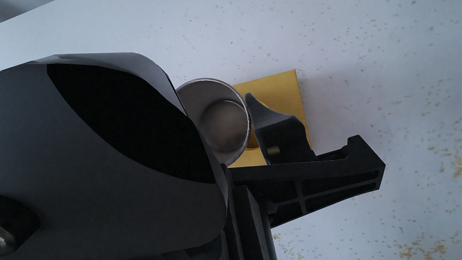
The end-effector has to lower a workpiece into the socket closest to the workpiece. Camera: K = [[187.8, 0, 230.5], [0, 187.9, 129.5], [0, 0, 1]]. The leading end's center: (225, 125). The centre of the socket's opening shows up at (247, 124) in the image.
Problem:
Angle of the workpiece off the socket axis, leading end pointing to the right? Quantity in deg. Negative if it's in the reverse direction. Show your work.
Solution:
Leading end at (225, 125)
50 mm back along its center line: (214, 125)
If it were straight, that would be at (210, 124)
The difference has a component of 3.6 px to the right
At about 1.06 px/mm, that's 3.6 / 1.06 = 3.4 mm
Its rear end leans asin(3.4 / 50) = 4° that way, so its leading end points to the left
Final answer: -4

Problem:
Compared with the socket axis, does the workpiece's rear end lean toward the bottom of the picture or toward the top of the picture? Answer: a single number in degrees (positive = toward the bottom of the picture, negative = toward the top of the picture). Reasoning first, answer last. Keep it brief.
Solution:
Leading end at (225, 125)
50 mm back along its center line: (214, 125)
If it were straight, that would be at (210, 124)
The difference has a component of 1.2 px toward the bottom of the picture
At about 1.12 px/mm, that's 1.2 / 1.12 = 1.1 mm
Its rear end leans asin(1.1 / 50) = 1° that way, so its leading end points toward the top of the picture
Final answer: 1
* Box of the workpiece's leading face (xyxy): [200, 99, 251, 151]
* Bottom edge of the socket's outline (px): (247, 150)
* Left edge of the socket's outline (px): (221, 124)
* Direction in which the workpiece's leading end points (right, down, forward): [0.17, -0.02, 0.98]

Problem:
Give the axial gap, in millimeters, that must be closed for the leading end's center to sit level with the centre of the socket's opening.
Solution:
Hard to tell when looking along the axis: roughly 2 to 26 mm. A look from the side would help.
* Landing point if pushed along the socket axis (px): (229, 126)
